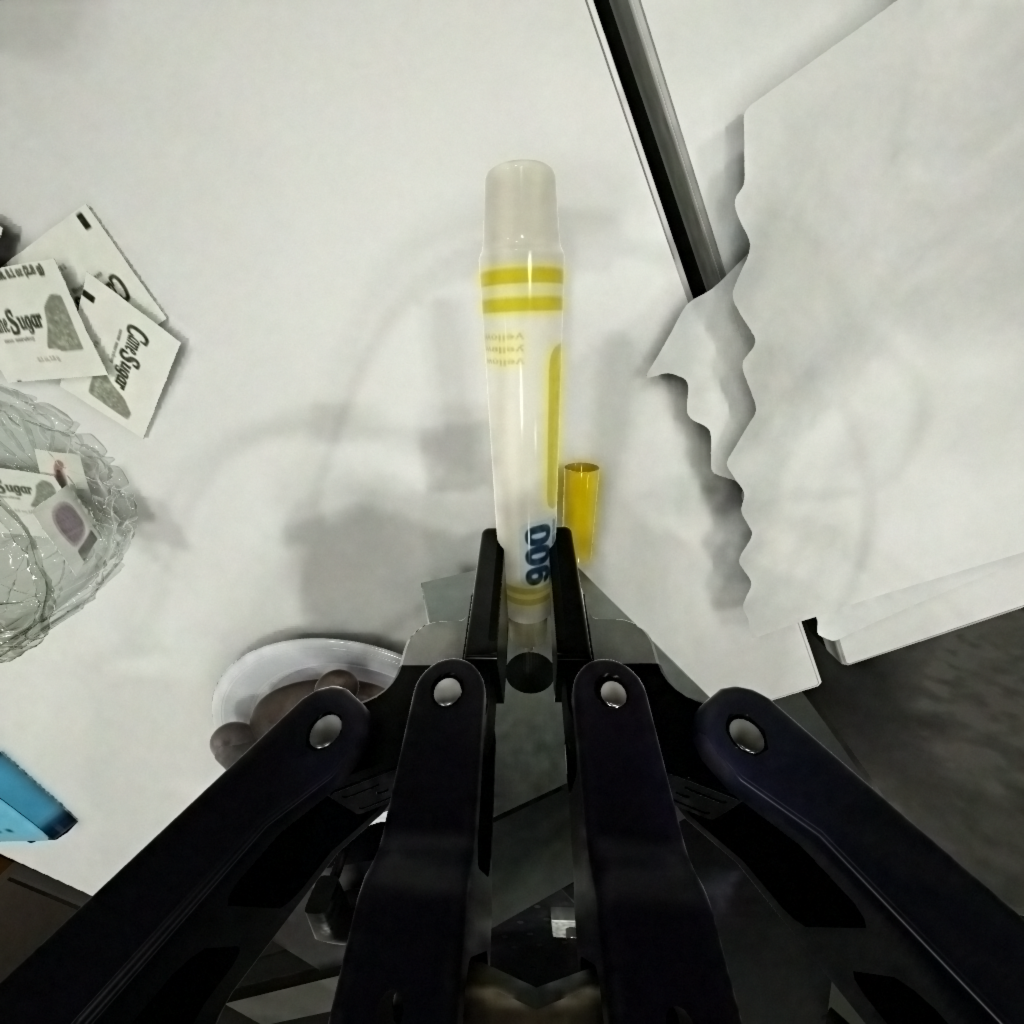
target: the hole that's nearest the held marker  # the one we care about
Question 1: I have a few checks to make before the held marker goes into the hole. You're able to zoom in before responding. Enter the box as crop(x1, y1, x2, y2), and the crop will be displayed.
crop(390, 460, 650, 720)
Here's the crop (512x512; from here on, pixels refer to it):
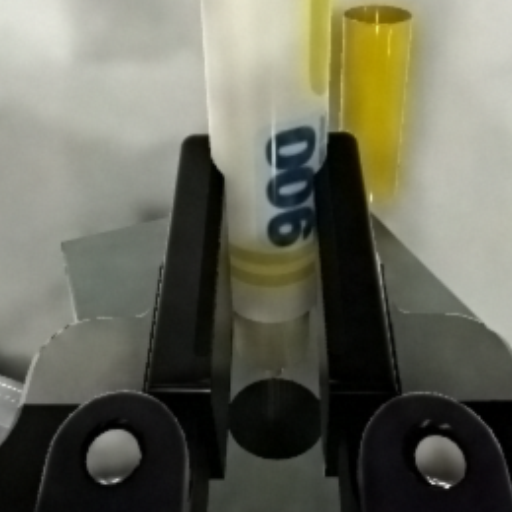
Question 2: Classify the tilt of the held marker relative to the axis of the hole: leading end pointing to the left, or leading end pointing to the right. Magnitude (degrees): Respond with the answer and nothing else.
0°
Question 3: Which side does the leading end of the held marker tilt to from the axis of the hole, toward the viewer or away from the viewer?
away
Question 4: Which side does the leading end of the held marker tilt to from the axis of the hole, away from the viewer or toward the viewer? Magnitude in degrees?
away, 5°
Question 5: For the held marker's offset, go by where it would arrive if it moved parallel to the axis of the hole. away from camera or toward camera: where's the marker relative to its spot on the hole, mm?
away from camera, 2.2 mm
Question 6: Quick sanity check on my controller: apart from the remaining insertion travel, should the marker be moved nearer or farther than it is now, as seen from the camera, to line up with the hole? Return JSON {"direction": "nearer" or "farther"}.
{"direction": "nearer"}
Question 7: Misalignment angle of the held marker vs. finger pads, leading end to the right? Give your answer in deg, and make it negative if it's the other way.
-1
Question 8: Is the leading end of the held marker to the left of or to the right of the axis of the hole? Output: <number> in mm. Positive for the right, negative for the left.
-0.4
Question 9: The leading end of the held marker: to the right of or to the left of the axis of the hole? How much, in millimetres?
left, 0.4 mm
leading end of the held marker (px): [272, 373]
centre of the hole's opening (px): [275, 416]
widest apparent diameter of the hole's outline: 98 px
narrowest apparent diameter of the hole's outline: 81 px
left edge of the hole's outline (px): [227, 416]
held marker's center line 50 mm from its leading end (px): [267, 101]
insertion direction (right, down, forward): [0.04, 0.91, 0.41]
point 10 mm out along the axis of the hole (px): [275, 370]
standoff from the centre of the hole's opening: 6.9 mm
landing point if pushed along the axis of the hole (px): [273, 405]
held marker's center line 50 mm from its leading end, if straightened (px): [266, 87]
